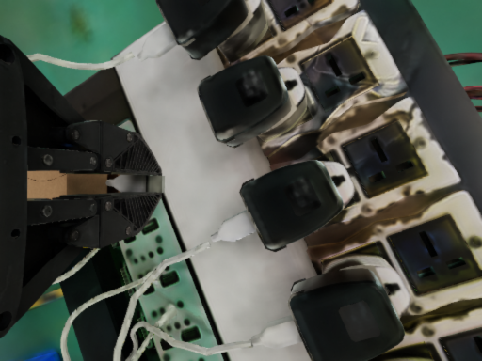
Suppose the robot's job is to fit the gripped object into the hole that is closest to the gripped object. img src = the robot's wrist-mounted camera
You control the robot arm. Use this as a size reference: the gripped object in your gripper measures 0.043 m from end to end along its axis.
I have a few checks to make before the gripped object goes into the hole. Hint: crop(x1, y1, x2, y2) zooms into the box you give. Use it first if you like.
crop(60, 110, 180, 230)
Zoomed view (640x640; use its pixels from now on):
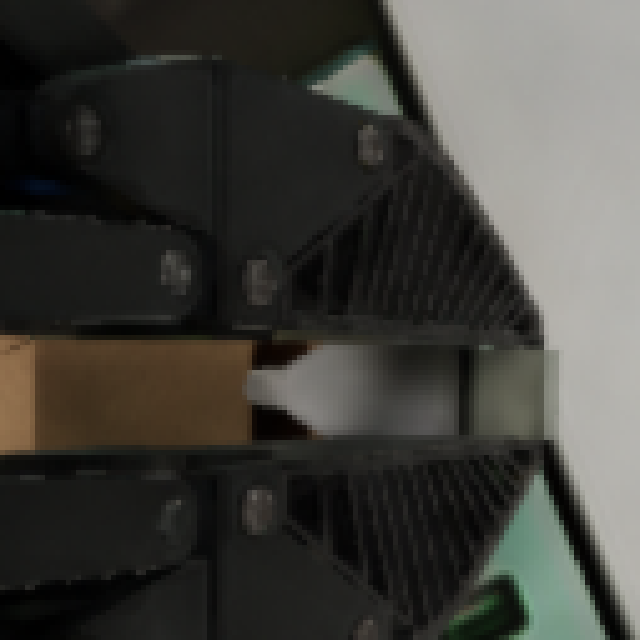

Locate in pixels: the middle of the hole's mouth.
(281, 399)

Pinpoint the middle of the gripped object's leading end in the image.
(255, 387)

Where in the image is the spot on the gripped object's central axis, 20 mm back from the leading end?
(391, 390)

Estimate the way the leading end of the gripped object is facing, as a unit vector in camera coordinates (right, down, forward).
[-0.99, -0.02, 0.14]

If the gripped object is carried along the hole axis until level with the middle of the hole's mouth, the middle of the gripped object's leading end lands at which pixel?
(233, 387)

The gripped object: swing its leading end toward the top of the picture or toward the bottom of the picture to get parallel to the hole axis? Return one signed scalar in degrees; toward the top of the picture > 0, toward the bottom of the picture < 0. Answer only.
-1

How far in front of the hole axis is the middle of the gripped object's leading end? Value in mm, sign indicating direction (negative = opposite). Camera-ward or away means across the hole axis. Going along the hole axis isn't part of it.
9.4

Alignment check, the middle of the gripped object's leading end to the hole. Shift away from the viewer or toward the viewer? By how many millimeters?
away, 9.4 mm

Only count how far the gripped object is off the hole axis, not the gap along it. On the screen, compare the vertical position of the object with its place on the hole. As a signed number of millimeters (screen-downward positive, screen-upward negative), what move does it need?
+1.8 mm

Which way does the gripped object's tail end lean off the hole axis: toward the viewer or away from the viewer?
away

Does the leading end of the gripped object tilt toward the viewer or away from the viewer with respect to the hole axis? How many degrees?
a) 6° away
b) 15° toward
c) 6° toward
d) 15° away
c
